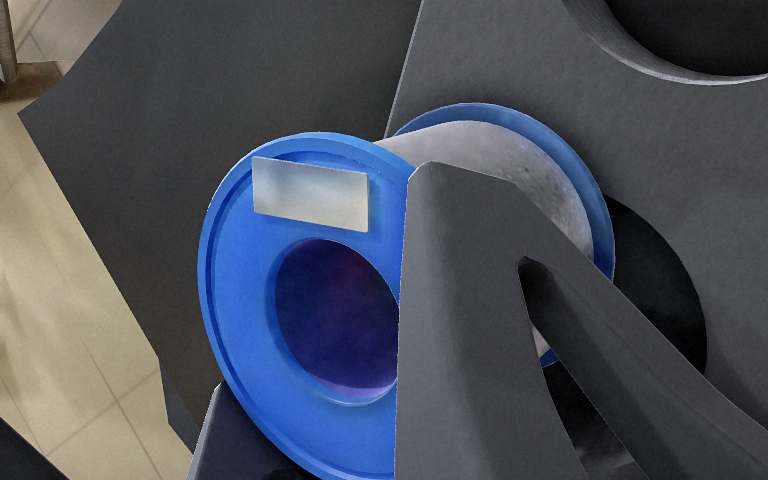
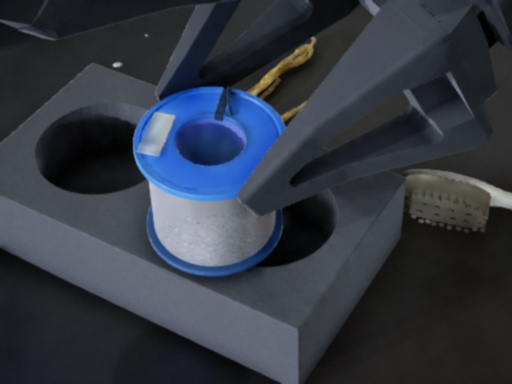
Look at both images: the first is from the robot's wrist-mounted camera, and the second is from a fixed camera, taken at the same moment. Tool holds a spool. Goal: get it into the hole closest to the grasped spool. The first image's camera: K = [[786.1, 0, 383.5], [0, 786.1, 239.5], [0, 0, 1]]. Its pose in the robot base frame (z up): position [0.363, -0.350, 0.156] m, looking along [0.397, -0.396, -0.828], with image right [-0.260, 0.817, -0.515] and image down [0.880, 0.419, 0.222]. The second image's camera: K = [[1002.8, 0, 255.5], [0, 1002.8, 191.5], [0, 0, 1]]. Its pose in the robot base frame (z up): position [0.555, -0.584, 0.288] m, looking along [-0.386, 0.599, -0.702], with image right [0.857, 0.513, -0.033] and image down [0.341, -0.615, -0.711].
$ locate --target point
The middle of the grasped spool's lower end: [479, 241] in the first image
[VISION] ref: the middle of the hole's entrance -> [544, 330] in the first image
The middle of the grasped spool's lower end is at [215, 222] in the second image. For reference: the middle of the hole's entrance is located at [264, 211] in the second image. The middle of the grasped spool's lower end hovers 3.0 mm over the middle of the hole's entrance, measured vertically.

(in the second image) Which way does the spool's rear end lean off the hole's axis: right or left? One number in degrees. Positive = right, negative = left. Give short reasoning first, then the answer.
Leading end at [215, 222]
30 mm back along its center line: [211, 163]
If it were straight, that would be at [209, 159]
The difference has a component of 2.3 px right
At about 3.07 px/mm, that's 2.3 / 3.07 = 0.7 mm
Its rear end leans asin(0.7 / 30) = 1° that way, so its leading end points left
Answer: 1
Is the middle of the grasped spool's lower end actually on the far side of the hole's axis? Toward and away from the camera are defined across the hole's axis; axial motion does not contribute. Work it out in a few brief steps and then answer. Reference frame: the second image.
The second image: leading end at [215, 222], hole at [264, 211]
The first image: leading end at [479, 241], hole at [544, 330]
Let g be the gap along the axis, d the offset away from the second image's camera, and s the offset to the right in the second image
s ≈ -17.5 mm
In the second image it looks -3.1 mm out along the axis: 0.7 g + 0.72 d + 0.03 s = -3.1
In the first image it looks -2.3 mm out along the axis: 0.47 g - 0.74 d + 0.49 s = -2.3
Solving: g = 3.1 mm, d = -6.5 mm
Answer: No
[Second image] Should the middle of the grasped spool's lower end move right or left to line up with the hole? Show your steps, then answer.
Leading end at [215, 222], hole at [264, 211]
Gap along the axis ≈ 3.0 mm
Pushed straight in, it lands at [215, 228]
Its miss has a component of 49.7 px left
Scale that way ≈ 2.84 px/mm
Offset = 49.7 / 2.84 = 17.5 mm
Answer: Right
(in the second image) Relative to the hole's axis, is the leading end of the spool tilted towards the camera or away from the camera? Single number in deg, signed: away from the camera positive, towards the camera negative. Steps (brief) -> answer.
If it were straight, the spool would be seen about 44° from end-on
It's seen about 40° from end-on
Its rear end leans 44 - 40 = 4° towards the camera, so its leading end points away from the camera
Answer: 4
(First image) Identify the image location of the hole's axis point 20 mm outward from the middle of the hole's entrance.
[498, 372]
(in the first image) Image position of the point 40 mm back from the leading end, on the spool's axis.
[336, 320]
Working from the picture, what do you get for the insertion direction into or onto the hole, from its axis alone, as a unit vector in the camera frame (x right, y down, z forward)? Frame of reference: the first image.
[0.51, -0.22, 0.83]
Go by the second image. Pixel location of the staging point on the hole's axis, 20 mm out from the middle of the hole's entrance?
[262, 170]
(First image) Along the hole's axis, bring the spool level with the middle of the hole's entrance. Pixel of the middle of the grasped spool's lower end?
[486, 237]
